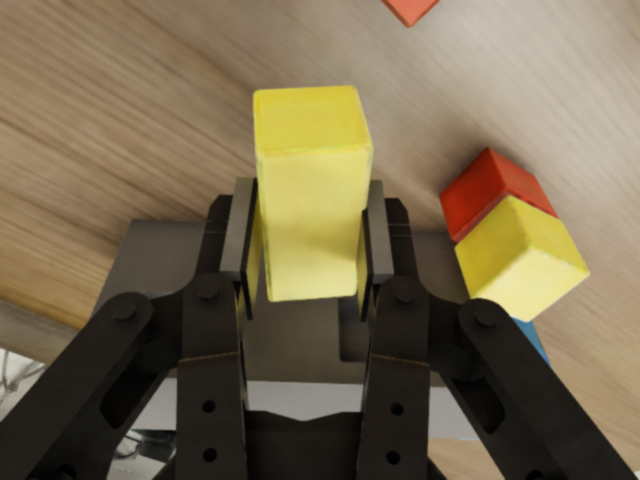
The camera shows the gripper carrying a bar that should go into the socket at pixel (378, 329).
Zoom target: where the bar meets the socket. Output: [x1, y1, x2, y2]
[140, 30, 530, 420]
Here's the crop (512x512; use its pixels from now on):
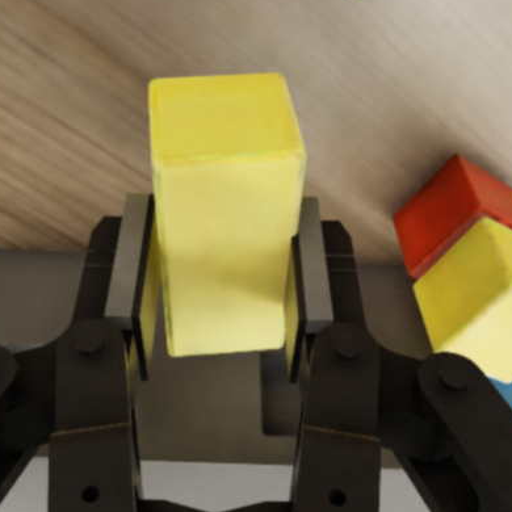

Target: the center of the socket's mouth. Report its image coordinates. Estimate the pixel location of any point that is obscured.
[313, 393]

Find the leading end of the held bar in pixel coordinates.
[221, 310]

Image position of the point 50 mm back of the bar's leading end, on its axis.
[222, 158]

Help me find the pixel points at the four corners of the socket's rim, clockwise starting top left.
[259, 351], [358, 355], [373, 439], [262, 435]

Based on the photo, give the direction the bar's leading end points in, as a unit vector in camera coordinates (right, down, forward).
[-0.02, 0.68, 0.73]

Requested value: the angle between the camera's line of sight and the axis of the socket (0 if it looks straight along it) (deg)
39°

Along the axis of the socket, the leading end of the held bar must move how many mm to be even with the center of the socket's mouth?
27.2 mm

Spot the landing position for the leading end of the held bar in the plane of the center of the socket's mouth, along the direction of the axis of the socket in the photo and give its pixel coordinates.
[217, 376]

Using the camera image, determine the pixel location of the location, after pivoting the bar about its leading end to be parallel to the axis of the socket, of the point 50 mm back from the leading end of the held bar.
[230, 146]

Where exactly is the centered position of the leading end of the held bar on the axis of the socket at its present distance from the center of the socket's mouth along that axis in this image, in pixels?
[326, 327]

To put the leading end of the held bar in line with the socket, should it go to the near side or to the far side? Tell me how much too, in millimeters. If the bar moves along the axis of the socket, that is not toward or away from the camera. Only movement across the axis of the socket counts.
near side, 1.0 mm

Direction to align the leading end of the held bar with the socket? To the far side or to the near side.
near side

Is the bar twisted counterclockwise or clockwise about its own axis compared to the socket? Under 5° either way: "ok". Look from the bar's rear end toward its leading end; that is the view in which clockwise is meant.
counterclockwise

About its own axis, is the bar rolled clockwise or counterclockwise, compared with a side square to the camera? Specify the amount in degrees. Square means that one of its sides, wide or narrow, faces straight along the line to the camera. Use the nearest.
counterclockwise, 6°

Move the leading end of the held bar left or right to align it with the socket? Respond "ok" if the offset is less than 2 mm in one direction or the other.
right

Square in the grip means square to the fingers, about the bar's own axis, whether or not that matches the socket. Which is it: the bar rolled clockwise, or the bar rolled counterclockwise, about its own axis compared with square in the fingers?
counterclockwise

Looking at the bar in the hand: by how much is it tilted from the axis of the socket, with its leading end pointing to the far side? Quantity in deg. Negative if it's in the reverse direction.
6

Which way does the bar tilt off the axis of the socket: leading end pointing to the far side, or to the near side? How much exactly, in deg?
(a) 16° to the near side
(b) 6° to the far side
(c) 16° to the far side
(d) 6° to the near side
b

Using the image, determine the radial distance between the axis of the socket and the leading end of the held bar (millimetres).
28.0 mm
